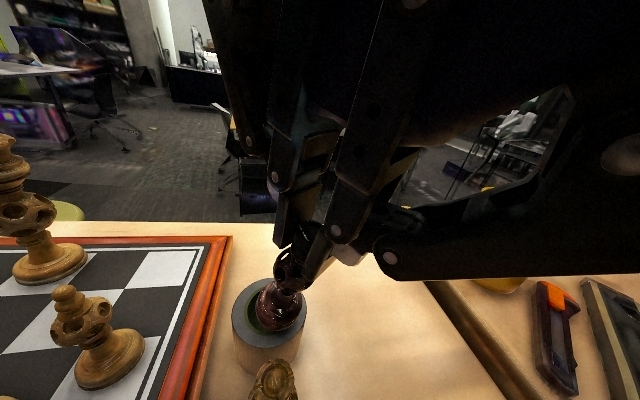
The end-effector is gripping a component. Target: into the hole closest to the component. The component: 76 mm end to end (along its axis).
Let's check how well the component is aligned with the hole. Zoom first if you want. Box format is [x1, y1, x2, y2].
[160, 150, 380, 370]
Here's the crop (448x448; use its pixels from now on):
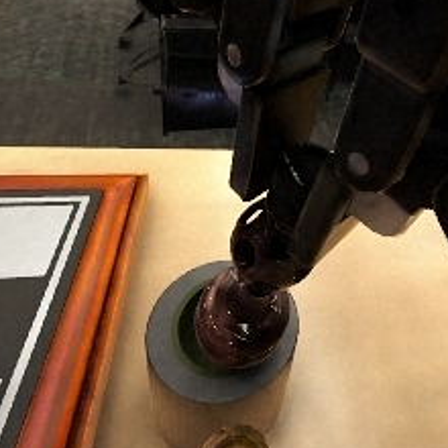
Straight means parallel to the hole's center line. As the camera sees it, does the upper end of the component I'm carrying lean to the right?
Yes
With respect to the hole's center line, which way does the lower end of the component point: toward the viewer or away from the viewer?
away
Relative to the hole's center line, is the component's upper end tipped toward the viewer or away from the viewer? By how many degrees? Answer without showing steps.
toward, 6°
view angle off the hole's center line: 32°
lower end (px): (239, 319)
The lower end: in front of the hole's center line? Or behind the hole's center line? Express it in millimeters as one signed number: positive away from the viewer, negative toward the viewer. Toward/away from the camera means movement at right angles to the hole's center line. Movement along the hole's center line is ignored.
-3
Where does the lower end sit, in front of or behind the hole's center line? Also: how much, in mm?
in front, 3 mm
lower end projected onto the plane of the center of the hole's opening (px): (238, 329)
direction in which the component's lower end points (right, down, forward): [-0.32, 0.77, 0.55]
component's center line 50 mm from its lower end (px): (278, 231)
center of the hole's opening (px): (225, 320)
